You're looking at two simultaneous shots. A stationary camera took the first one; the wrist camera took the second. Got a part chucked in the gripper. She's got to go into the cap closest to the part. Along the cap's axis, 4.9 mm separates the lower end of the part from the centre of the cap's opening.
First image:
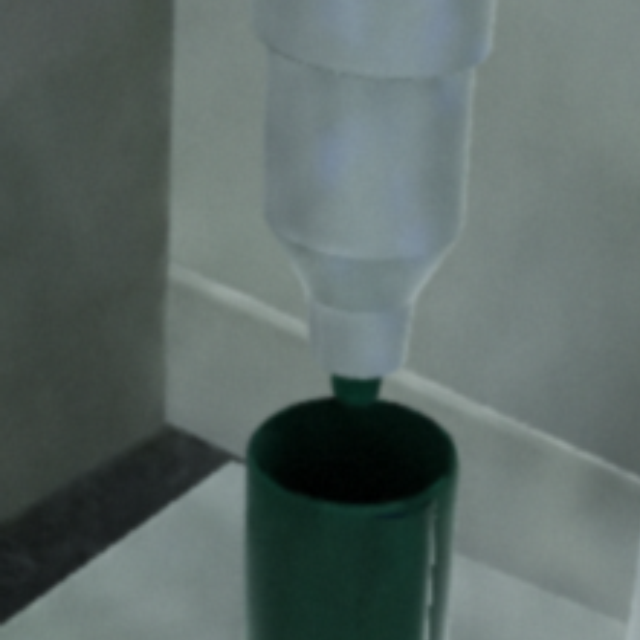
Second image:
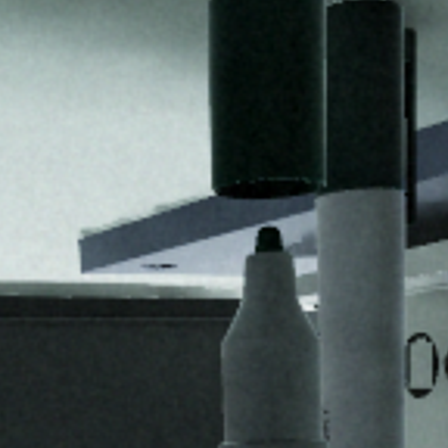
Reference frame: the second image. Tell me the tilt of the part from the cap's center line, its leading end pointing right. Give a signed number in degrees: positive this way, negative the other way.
1
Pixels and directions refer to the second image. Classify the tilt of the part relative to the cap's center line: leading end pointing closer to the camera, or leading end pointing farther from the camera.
farther
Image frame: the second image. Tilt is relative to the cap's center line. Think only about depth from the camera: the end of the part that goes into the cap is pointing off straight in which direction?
Away from the camera
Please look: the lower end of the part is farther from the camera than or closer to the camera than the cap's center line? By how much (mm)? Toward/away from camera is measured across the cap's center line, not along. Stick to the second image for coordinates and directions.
farther, 0.5 mm
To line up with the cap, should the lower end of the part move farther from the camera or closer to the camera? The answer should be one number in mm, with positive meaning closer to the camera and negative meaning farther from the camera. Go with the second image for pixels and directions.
0.5
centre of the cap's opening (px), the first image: (355, 451)
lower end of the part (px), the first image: (355, 403)
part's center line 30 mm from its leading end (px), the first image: (375, 36)
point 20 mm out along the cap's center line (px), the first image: (371, 230)
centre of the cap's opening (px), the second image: (269, 188)
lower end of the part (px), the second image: (268, 226)
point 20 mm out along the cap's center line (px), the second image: (274, 336)
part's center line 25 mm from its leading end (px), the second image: (273, 406)
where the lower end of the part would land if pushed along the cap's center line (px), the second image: (267, 189)
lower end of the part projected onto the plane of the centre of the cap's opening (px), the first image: (351, 455)
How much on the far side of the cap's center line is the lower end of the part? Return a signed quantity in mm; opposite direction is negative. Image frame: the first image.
-0.5
